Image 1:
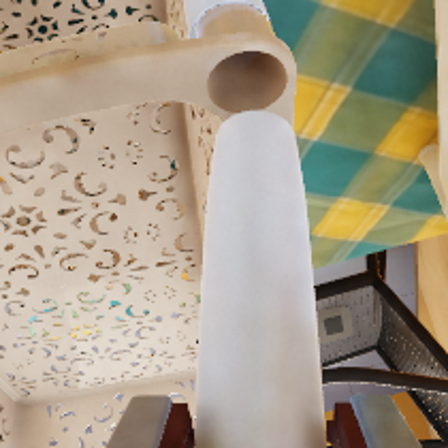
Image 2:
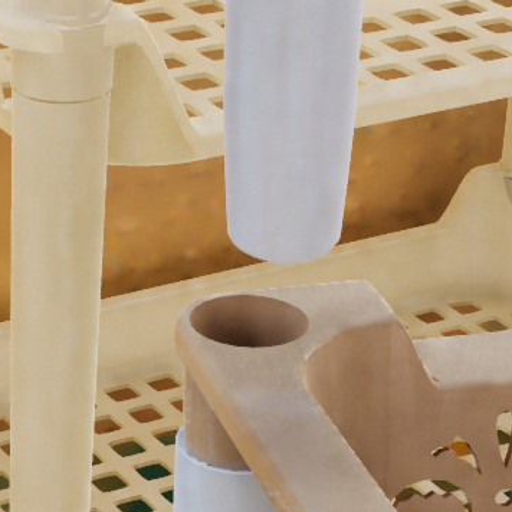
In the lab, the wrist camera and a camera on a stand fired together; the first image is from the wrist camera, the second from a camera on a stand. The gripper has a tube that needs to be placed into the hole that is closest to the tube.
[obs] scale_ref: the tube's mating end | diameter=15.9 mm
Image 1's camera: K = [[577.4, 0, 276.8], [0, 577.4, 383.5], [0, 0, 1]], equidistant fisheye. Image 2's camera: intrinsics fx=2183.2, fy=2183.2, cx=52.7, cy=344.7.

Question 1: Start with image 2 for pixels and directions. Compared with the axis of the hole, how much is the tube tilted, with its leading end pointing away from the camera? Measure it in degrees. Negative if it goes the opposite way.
10

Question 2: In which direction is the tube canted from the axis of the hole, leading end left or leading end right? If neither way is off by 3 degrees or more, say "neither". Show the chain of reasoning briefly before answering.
Leading end at (283, 232)
30 mm back along its center line: (292, 33)
If it were straight, that would be at (299, 16)
The difference has a component of 5.6 px left
At about 7.95 px/mm, that's 5.6 / 7.95 = 0.7 mm
Its back end leans asin(0.7 / 30) = 1° that way, so its leading end points right
Answer: neither
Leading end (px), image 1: (255, 140)
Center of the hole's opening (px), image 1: (247, 83)
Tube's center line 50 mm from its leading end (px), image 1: (258, 372)
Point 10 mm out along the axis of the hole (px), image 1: (255, 114)
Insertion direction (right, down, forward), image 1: [-0.19, -0.91, 0.36]
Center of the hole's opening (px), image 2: (249, 321)
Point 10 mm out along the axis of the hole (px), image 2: (253, 254)
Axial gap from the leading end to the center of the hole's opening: 13.2 mm
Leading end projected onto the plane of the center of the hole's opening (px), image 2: (277, 320)
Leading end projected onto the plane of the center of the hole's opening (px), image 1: (245, 97)
